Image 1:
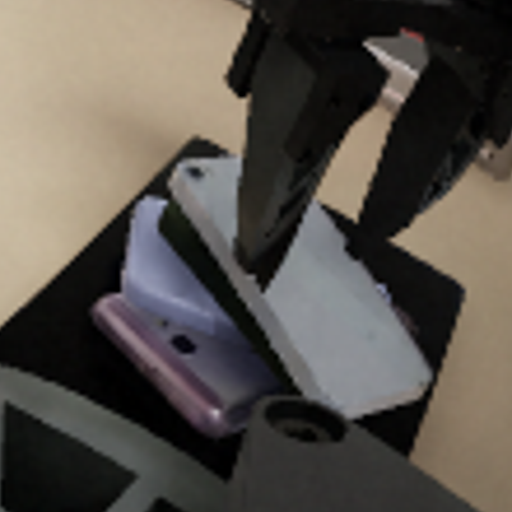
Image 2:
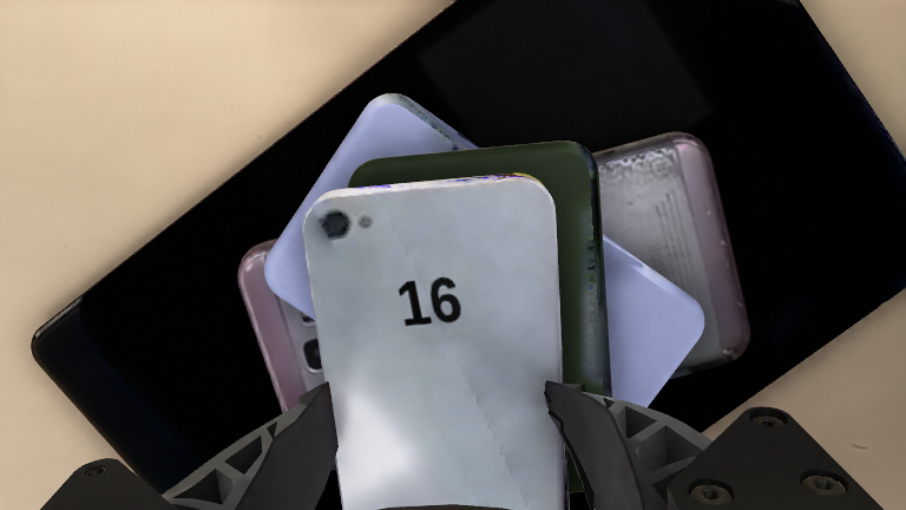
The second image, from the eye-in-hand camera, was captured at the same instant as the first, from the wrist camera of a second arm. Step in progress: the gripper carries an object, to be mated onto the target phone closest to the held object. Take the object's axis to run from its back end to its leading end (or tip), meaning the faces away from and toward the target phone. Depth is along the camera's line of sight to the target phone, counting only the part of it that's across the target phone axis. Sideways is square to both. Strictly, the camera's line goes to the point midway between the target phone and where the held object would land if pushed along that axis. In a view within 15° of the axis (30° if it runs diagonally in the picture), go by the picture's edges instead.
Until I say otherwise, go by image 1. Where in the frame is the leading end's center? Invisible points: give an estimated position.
x=296, y=283
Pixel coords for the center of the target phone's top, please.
x=289, y=273
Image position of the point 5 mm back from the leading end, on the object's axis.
x=303, y=273
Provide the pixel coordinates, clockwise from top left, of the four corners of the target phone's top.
x=157, y=200, x=273, y=189, x=420, y=350, x=304, y=376
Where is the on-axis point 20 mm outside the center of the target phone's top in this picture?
x=311, y=226
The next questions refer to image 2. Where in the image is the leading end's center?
x=446, y=394
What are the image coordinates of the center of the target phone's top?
x=486, y=333
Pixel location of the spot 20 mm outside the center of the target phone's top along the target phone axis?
x=491, y=354
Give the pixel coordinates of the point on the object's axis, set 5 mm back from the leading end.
x=446, y=403
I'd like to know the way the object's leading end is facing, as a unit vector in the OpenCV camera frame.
[-0.02, -0.27, 0.96]
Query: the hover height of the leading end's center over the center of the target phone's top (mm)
7
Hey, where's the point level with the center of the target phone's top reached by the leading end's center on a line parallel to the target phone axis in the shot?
x=446, y=385
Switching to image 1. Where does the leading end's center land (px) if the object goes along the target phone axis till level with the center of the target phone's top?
x=288, y=301
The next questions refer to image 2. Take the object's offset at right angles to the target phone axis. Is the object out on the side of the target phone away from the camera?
Yes
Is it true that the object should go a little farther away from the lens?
No
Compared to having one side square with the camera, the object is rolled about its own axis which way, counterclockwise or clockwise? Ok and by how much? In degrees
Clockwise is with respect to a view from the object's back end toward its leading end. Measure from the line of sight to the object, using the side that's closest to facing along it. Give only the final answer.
4° counterclockwise
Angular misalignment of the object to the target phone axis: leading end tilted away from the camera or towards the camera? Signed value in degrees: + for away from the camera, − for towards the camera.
-7
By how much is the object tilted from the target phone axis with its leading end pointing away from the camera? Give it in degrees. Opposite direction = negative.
-7
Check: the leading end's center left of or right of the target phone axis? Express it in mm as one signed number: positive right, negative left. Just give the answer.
-12
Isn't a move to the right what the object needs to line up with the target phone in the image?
Yes
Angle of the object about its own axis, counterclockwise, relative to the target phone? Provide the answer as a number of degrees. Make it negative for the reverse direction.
0
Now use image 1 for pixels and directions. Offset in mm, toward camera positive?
17 mm
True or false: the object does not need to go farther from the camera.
False
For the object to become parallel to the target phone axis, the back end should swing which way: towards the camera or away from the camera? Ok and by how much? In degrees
5° away
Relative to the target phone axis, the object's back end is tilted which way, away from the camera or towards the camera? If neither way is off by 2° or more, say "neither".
towards
